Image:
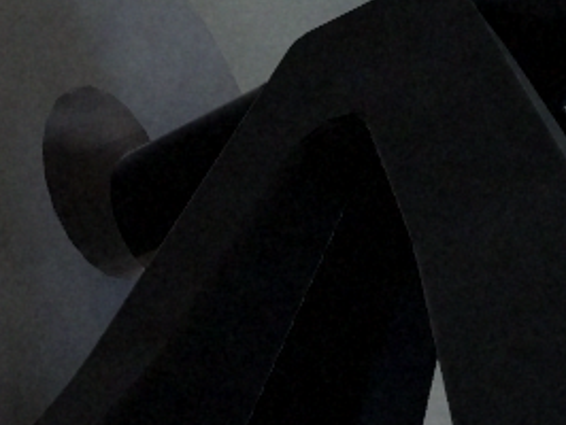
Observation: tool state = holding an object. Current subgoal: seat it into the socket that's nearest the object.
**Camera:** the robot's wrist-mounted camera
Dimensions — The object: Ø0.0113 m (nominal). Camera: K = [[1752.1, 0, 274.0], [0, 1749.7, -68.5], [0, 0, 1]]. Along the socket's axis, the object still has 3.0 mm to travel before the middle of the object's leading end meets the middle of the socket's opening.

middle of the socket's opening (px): (108, 181)
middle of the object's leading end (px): (156, 217)
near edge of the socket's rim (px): (50, 200)
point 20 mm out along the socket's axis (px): (313, 107)
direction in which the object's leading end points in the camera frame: [-0.79, 0.44, 0.42]
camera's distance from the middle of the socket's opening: 14.4 cm
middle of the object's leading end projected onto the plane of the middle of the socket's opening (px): (127, 228)

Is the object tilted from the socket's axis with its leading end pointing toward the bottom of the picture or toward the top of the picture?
down

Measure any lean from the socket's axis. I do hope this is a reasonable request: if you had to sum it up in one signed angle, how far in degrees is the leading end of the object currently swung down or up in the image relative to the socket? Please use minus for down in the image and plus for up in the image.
-6°

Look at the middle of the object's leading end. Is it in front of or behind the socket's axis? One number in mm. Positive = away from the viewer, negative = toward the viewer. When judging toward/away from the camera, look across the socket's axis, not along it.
+0.4

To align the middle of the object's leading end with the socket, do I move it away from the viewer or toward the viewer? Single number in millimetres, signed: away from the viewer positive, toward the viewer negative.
-0.4

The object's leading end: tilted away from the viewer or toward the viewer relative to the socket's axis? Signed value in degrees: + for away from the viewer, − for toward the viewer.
-1
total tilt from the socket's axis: 6°
